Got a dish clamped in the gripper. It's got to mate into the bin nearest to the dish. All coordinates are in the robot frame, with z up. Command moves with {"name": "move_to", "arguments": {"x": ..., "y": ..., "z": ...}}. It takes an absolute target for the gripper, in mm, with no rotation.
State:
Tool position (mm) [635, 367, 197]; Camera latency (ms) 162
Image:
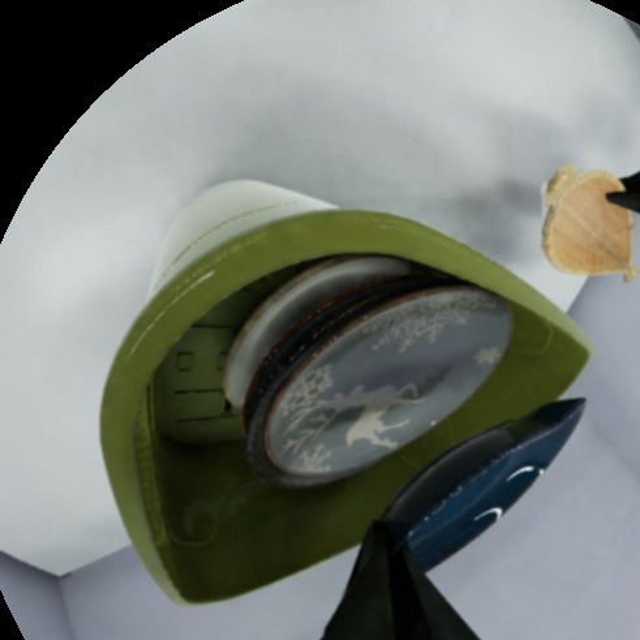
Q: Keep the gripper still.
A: {"name": "move_to", "arguments": {"x": 635, "y": 367, "z": 197}}
